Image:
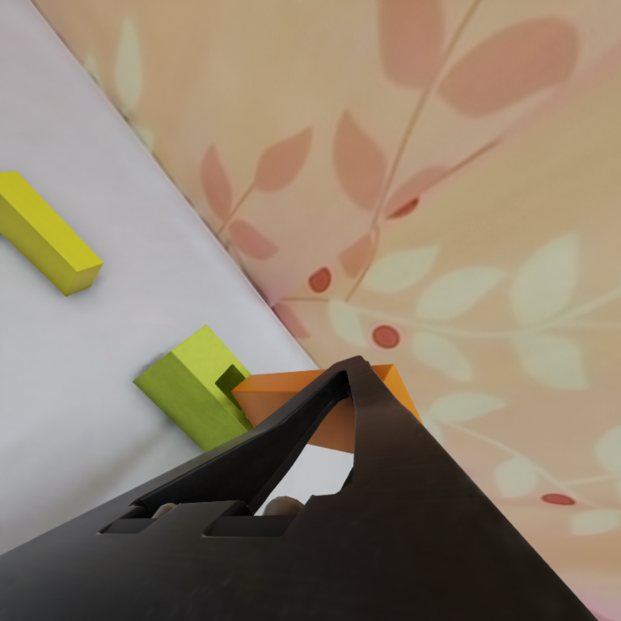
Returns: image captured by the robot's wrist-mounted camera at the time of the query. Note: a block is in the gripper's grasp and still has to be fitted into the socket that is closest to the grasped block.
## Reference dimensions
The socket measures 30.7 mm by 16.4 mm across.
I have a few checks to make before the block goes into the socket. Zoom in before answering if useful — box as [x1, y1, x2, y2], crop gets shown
[170, 300, 360, 490]
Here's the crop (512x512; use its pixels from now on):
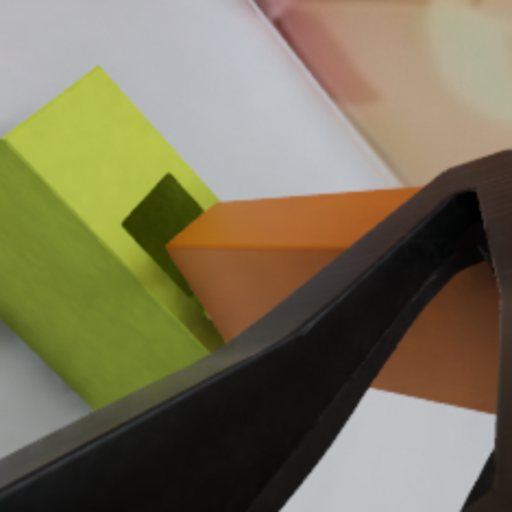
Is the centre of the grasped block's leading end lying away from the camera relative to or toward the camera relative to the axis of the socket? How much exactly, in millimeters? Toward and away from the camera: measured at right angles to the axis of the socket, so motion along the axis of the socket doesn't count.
1 mm away
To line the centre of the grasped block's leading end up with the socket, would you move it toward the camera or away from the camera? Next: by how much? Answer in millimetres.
1 mm toward
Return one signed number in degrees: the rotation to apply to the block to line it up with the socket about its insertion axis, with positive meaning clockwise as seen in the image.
-7
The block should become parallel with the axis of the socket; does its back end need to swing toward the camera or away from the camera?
Away
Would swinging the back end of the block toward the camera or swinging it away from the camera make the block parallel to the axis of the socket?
Away
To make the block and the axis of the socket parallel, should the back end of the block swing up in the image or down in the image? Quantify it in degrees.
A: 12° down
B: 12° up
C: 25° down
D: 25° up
B
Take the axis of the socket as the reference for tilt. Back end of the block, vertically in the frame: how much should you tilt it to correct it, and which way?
12°, up
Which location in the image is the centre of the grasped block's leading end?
(226, 279)
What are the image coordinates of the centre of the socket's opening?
(194, 249)
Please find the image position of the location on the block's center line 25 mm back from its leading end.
(300, 284)
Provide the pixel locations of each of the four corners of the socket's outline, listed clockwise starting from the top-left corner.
(168, 171), (259, 271), (221, 332), (119, 224)
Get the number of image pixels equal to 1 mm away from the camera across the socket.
4.1
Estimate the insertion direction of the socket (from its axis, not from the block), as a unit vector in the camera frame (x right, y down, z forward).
[-0.73, 0.43, 0.54]
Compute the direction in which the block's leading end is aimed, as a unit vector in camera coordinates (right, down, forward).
[-0.69, 0.22, 0.69]
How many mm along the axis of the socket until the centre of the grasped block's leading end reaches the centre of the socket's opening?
5 mm
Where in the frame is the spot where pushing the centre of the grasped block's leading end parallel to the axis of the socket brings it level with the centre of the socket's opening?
(211, 284)
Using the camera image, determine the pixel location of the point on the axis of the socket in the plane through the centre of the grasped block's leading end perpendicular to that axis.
(208, 243)
